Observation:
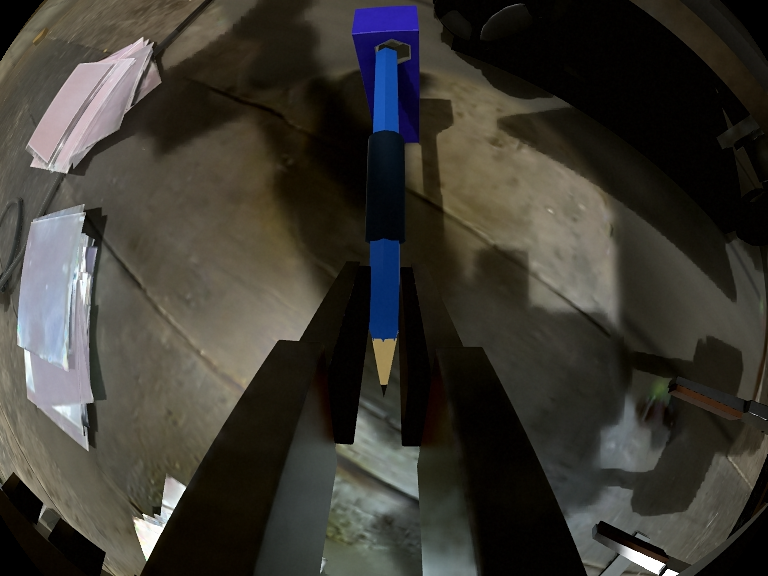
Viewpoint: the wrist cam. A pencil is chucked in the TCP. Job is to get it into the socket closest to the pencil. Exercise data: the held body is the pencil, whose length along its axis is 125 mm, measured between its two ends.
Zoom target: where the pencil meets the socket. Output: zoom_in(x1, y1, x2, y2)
zoom_in(330, 20, 430, 120)
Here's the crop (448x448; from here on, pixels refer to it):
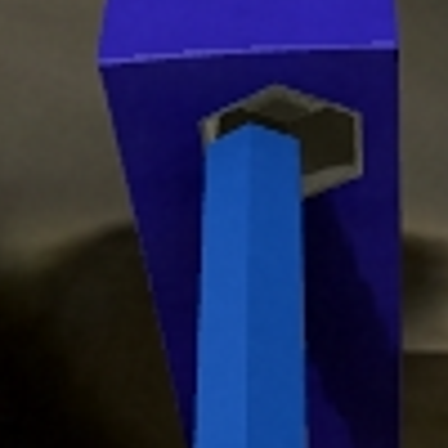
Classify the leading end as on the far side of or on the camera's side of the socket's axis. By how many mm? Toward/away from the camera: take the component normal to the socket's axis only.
far side, 0.6 mm
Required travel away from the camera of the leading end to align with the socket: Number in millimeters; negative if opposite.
-0.6
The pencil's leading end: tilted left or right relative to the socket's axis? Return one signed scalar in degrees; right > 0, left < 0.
0
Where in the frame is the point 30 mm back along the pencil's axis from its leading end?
(252, 391)
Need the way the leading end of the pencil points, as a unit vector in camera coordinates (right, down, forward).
[0.01, -0.99, 0.13]
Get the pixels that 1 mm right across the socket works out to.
11.2
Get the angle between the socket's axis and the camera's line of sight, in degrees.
39 degrees
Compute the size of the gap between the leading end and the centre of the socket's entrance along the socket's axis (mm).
1.4 mm
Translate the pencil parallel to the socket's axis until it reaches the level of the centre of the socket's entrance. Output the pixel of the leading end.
(254, 151)
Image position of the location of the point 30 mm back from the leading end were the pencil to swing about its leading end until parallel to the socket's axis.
(249, 393)
